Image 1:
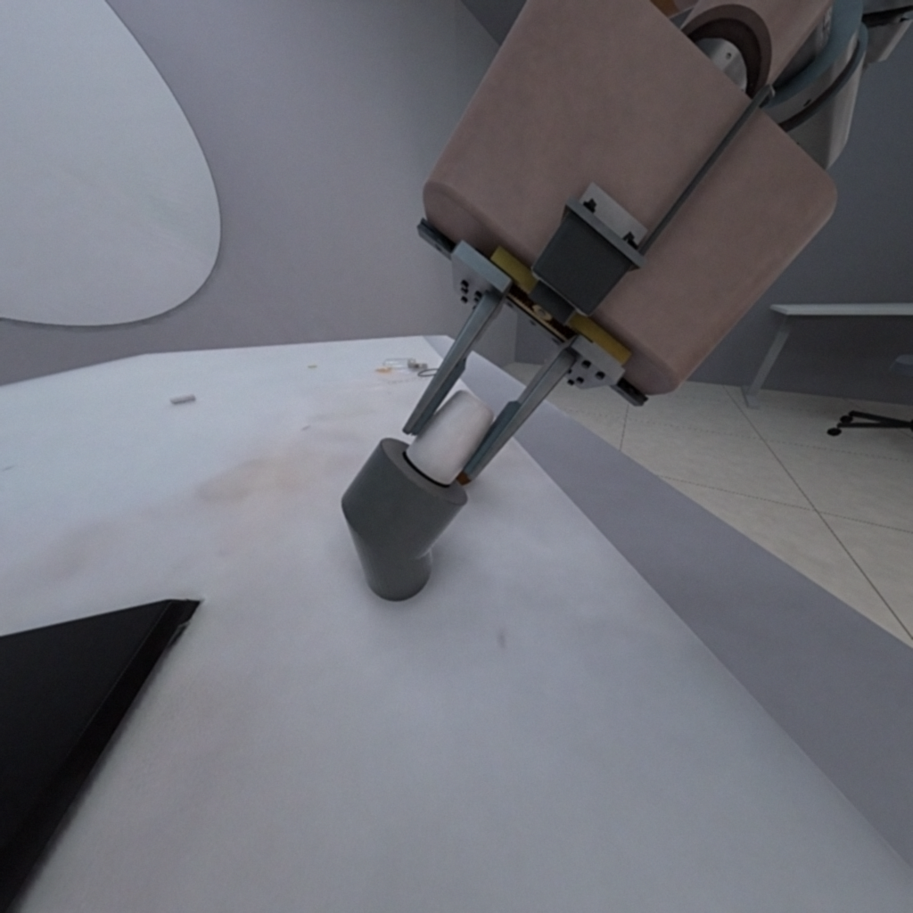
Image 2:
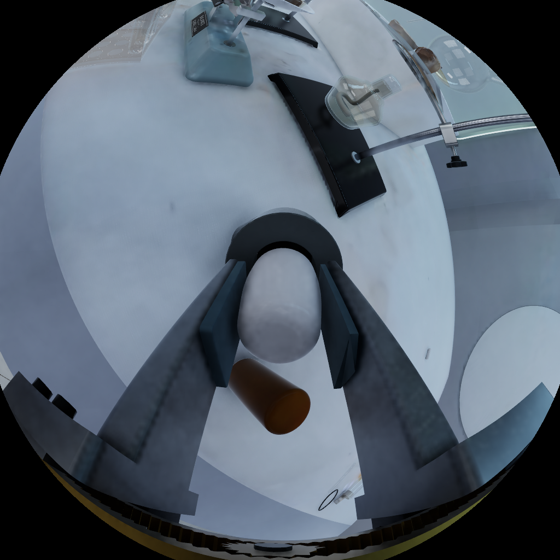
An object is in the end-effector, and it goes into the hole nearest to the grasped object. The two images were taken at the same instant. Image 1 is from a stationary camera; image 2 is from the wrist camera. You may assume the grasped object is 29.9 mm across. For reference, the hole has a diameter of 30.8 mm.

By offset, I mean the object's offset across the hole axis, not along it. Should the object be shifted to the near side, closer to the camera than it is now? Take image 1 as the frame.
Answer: Yes
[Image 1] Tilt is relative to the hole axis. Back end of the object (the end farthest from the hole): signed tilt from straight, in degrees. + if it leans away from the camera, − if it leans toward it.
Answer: -2°
